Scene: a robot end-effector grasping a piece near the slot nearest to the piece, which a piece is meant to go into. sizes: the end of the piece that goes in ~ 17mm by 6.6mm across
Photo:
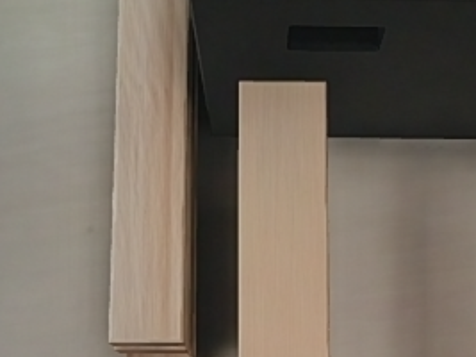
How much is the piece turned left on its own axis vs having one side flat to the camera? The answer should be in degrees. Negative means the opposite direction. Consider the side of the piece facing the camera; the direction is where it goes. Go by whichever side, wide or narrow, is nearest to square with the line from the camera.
-0.8
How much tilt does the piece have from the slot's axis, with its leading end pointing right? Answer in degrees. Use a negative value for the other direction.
+0.1
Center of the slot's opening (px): (334, 39)
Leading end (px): (282, 88)
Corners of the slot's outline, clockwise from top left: (288, 25), (386, 27), (378, 52), (286, 50)
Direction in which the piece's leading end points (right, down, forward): [0.00, -0.99, 0.11]
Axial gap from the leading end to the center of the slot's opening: 10.3 mm
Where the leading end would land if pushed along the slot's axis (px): (282, 39)
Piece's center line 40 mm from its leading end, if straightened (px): (283, 286)
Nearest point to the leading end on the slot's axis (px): (335, 88)
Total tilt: 1.2°
